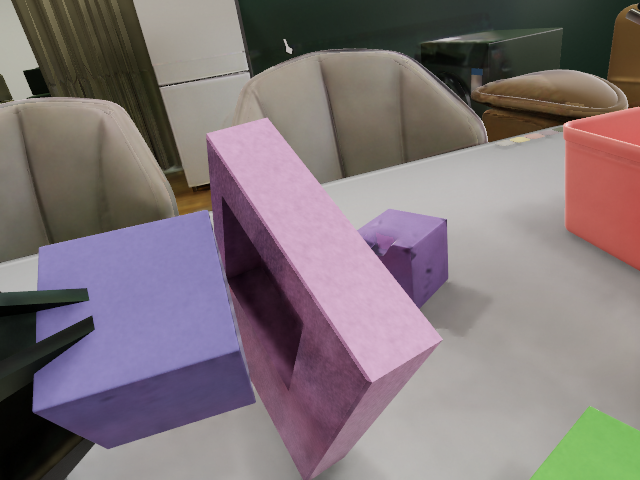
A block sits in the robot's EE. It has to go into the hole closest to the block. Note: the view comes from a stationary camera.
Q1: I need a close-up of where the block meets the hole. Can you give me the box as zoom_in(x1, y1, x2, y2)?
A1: zoom_in(0, 110, 350, 460)
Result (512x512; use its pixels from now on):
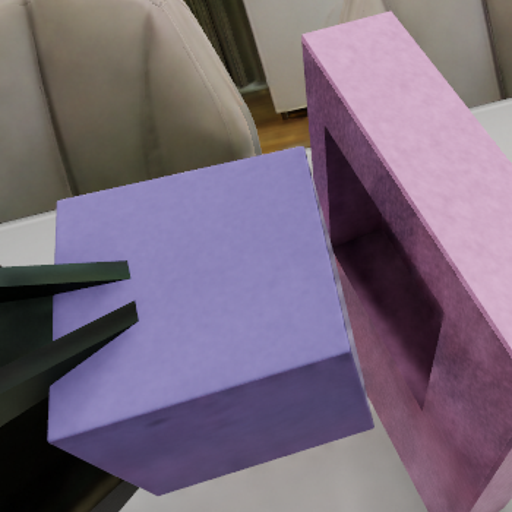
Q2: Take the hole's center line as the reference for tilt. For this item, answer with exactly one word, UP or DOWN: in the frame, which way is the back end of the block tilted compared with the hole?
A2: UP
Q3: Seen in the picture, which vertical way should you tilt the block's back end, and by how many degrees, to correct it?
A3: Down, 9°
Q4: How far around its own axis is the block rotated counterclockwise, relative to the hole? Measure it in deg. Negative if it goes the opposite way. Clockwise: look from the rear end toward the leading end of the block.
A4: 0
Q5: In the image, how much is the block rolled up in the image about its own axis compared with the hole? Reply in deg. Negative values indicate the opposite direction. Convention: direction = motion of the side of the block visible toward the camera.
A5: 0
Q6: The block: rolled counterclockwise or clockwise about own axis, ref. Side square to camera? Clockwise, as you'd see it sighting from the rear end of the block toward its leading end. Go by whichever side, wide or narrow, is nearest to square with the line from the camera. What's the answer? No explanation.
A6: counterclockwise
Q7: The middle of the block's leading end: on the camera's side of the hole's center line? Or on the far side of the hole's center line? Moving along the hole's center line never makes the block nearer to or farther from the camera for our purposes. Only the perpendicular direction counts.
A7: camera's side
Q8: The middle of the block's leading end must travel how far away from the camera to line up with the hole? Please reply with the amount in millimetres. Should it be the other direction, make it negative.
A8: 3
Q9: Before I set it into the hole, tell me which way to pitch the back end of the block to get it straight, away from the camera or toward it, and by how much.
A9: Toward the camera by 12°
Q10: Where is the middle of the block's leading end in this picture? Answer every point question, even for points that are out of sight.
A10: (340, 291)
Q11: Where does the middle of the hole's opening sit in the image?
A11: (375, 274)
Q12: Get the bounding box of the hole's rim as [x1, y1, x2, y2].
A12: [323, 120, 445, 411]
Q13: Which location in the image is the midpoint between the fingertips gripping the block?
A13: (221, 326)
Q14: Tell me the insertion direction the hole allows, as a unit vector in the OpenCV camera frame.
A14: [0.84, -0.35, 0.41]
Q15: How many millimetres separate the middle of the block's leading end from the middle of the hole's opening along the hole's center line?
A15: 12 mm
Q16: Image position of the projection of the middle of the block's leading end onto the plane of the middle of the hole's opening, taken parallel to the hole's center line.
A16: (378, 274)
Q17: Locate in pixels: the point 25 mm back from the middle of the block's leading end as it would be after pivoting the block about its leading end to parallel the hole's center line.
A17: (250, 332)
